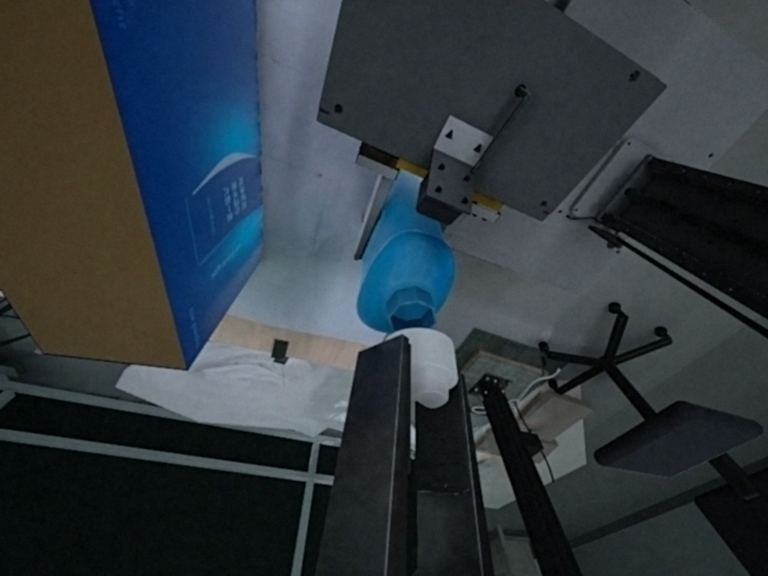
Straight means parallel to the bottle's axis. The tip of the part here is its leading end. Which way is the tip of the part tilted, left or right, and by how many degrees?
Right, 8 degrees
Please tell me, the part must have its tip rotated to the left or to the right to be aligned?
To the left.
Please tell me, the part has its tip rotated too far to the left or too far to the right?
Too far to the right.
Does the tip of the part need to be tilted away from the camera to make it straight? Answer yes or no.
yes
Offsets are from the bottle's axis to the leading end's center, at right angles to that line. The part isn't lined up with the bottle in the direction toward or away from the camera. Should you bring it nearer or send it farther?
Farther
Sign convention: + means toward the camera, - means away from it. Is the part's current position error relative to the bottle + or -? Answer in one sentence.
The error is +.
